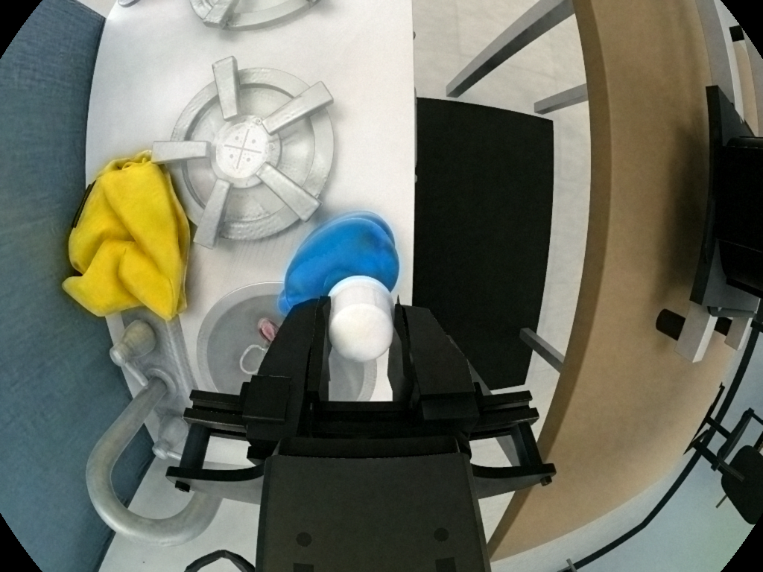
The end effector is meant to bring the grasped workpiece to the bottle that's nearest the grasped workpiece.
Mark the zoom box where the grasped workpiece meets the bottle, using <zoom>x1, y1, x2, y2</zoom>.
<zoom>290, 250, 410, 370</zoom>
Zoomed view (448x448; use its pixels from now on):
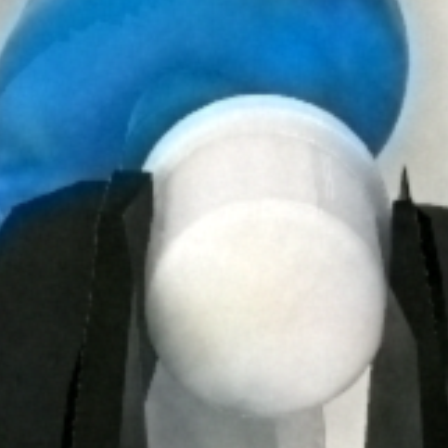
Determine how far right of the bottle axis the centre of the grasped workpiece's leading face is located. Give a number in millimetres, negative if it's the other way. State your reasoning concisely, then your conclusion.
Leading end at [259, 215], bottle at [198, 171]
Gap along the axis ≈ 0.9 mm
Pushed straight on, it lands at [259, 212]
Its miss has a component of 58.4 px right
Scale that way ≈ 9.97 px/mm
Offset = 58.4 / 9.97 = 5.9 mm
Answer: 5.9
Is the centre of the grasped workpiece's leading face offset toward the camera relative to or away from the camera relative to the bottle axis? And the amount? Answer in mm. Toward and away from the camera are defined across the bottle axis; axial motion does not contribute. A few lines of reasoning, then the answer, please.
Leading end at [259, 215], bottle at [198, 171]
Gap along the axis ≈ 0.9 mm
Pushed straight on, it lands at [259, 212]
Its miss has a component of 45.0 px away from the camera
Scale that way ≈ 9.42 px/mm
Offset = 45.0 / 9.42 = 4.8 mm
Answer: away, 4.8 mm
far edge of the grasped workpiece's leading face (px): [267, 329]
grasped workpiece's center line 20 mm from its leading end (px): [266, 299]
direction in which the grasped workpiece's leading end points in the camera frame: [-0.09, -0.28, 0.95]
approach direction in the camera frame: [-0.12, -0.28, 0.95]
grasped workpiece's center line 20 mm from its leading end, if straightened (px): [271, 299]
